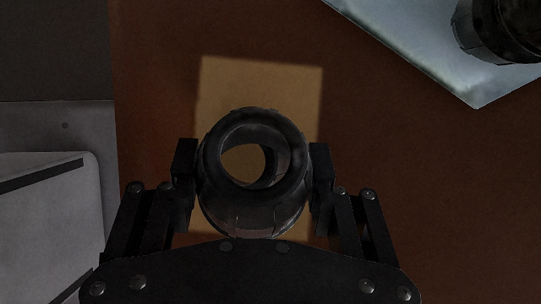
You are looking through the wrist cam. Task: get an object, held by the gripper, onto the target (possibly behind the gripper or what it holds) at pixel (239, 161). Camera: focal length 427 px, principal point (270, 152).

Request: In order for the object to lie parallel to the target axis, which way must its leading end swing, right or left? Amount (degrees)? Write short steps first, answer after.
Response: Leading end at (252, 187)
30 mm back along its center line: (254, 167)
If it were straight, that would be at (241, 206)
The difference has a component of 11.3 px right
At about 2.77 px/mm, that's 11.3 / 2.77 = 4.1 mm
Its tail end leans asin(4.1 / 30) = 8° that way, so its leading end points left
=> Right, 8°
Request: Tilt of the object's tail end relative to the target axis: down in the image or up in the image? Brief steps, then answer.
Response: Leading end at (252, 187)
30 mm back along its center line: (254, 167)
If it were straight, that would be at (241, 206)
The difference has a component of 36.9 px up in the image
At about 2.72 px/mm, that's 36.9 / 2.72 = 13.6 mm
Its tail end leans asin(13.6 / 30) = 27° that way, so its leading end points down in the image
=> Up
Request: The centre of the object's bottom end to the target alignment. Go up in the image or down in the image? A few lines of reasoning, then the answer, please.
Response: Leading end at (252, 187), target at (239, 161)
Gap along the axis ≈ 12.5 mm
Pushed straight on, it lands at (255, 181)
Its miss has a component of 19.6 px down in the image
Scale that way ≈ 2.16 px/mm
Offset = 19.6 / 2.16 = 9.1 mm
=> Up
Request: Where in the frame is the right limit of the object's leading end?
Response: (306, 190)
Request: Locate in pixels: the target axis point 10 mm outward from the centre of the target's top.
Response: (236, 165)
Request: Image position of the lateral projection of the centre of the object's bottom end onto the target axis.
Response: (235, 166)
